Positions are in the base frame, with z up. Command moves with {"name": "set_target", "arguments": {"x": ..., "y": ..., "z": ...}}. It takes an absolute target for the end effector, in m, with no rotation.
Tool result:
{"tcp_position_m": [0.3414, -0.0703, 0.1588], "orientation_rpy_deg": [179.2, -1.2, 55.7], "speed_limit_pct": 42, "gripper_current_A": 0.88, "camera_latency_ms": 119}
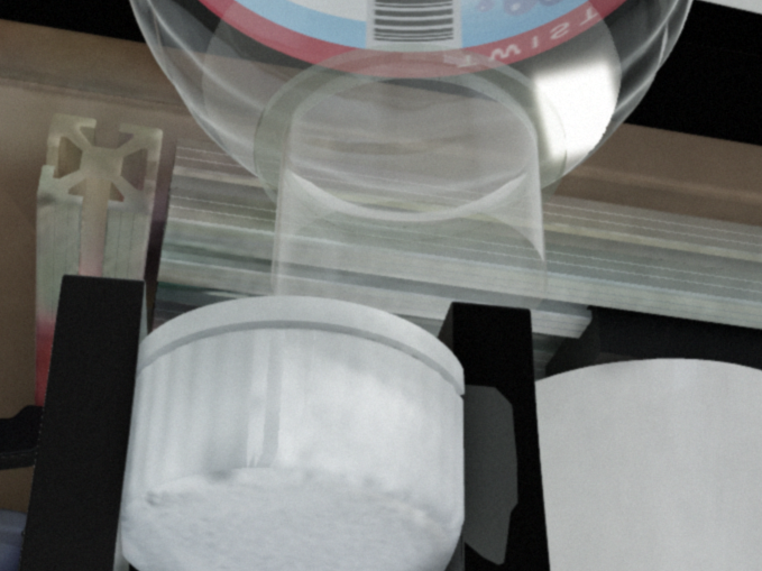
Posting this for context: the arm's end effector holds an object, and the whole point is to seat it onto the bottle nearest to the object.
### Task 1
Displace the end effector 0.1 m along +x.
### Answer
{"name": "set_target", "arguments": {"x": 0.4414, "y": -0.0703, "z": 0.1588}}
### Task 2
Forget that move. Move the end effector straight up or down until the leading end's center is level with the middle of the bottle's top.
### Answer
{"name": "set_target", "arguments": {"x": 0.3414, "y": -0.0703, "z": 0.1336}}
